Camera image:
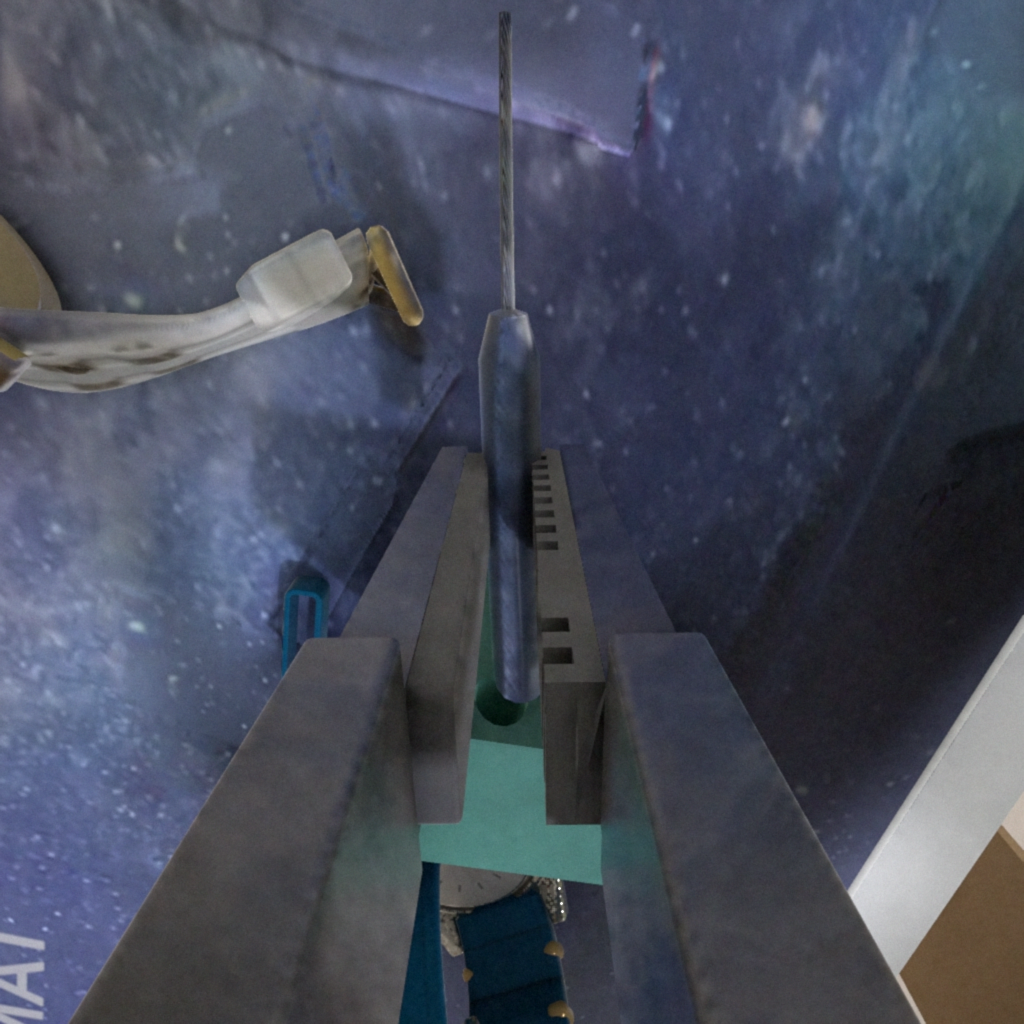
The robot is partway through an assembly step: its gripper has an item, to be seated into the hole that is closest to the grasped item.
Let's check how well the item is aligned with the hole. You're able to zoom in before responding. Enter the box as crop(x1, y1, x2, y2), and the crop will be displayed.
crop(300, 420, 760, 880)
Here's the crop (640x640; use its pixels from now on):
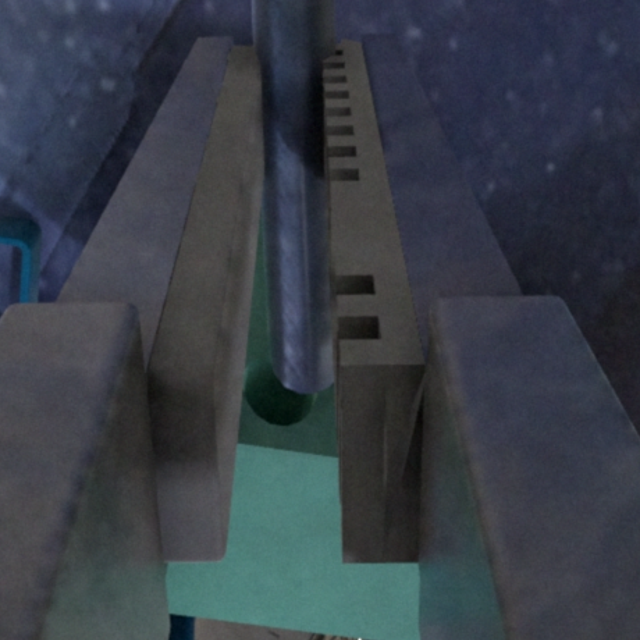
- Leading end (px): [307, 362]
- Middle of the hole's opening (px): [279, 389]
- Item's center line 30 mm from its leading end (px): [299, 109]
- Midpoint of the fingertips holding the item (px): [297, 96]
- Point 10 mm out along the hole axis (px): [293, 318]
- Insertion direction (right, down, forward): [-0.17, 0.92, 0.36]
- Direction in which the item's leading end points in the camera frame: [0.03, 0.93, 0.37]
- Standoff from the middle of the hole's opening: 8 mm
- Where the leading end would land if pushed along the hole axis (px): [295, 419]
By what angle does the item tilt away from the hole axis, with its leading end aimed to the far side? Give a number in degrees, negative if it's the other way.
1.6
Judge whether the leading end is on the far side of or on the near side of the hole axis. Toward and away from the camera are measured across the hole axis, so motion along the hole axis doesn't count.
Near side
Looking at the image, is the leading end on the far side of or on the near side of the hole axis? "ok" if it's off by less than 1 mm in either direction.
Near side
